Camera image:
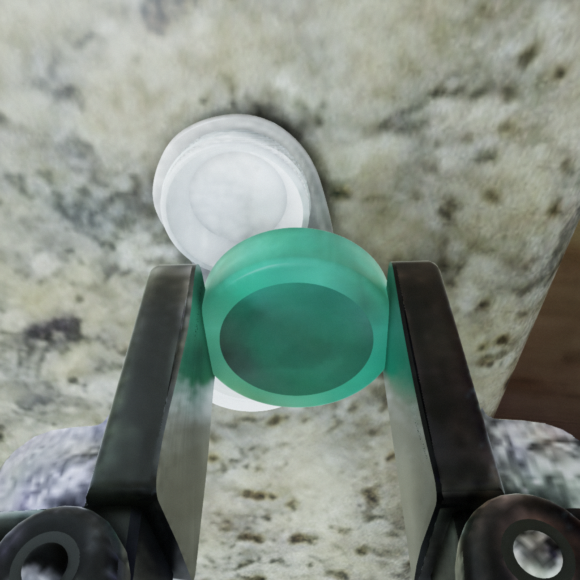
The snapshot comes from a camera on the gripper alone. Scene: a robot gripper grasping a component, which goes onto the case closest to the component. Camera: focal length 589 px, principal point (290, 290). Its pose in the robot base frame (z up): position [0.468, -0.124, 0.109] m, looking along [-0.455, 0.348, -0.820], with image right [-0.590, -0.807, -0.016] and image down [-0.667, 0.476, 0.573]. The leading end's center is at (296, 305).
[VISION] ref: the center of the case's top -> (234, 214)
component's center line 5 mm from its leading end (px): (296, 325)
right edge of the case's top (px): (309, 222)
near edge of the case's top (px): (239, 142)
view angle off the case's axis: 28.3 degrees
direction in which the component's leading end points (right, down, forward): [0.01, -0.61, 0.79]
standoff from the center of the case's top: 16 mm
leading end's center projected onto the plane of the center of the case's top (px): (296, 255)
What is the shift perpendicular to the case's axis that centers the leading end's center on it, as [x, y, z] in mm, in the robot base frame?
[13.3, 4.1, 0.0]
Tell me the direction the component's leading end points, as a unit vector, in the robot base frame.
[0.05, -0.03, -1.00]
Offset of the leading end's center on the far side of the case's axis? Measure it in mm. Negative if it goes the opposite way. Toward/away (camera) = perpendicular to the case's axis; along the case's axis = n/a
7
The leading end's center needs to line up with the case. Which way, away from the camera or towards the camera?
towards
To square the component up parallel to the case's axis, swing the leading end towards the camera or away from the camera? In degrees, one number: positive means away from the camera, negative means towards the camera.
2.9
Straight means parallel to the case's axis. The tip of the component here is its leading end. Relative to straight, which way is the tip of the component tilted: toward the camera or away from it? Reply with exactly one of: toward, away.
toward
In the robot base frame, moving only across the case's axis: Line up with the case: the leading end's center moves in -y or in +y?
+y
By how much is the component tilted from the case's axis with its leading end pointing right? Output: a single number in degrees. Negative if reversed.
-0.7
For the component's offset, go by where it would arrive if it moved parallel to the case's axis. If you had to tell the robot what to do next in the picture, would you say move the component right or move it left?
I'd say move it left.
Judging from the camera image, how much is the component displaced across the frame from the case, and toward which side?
12 mm toward the right
